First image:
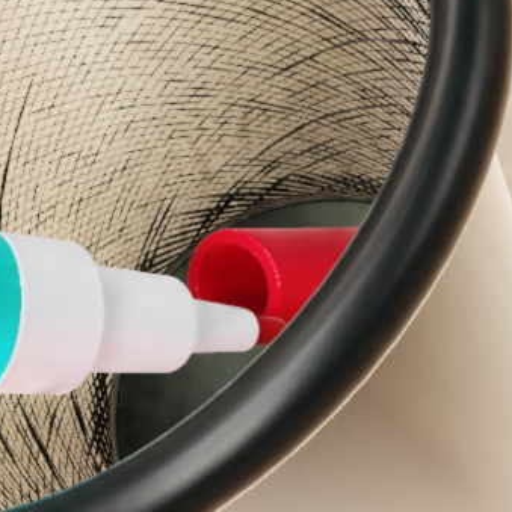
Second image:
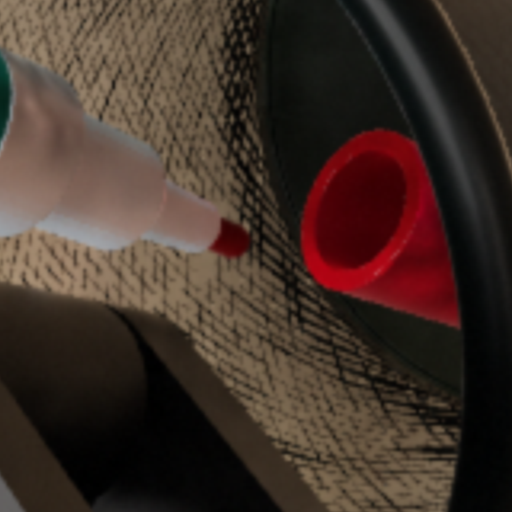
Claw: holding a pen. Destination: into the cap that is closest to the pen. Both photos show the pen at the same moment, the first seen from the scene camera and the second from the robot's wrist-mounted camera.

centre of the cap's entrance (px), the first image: (230, 286)
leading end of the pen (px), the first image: (282, 332)
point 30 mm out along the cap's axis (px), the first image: (72, 308)
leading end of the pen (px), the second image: (242, 244)
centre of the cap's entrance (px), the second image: (358, 208)
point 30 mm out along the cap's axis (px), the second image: (135, 117)
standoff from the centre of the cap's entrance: 4.4 mm
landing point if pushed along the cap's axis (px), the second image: (272, 255)
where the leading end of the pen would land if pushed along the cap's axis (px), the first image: (302, 328)
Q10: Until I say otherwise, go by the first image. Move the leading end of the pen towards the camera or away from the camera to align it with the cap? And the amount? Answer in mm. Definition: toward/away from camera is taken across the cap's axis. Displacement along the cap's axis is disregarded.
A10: away, 10.2 mm
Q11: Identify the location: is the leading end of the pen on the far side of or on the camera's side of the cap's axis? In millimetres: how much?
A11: camera's side, 10.2 mm
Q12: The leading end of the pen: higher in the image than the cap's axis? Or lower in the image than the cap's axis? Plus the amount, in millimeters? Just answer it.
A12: lower, 7.1 mm
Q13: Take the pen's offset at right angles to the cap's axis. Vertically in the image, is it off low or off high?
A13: Low
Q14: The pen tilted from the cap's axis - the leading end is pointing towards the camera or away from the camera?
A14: towards
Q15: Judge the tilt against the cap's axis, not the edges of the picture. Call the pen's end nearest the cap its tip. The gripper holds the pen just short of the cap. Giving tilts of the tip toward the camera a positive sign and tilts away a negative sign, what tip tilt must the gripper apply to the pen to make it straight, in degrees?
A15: -4°
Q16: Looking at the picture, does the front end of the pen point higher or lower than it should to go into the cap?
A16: lower
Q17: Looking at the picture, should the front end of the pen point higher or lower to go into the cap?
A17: higher
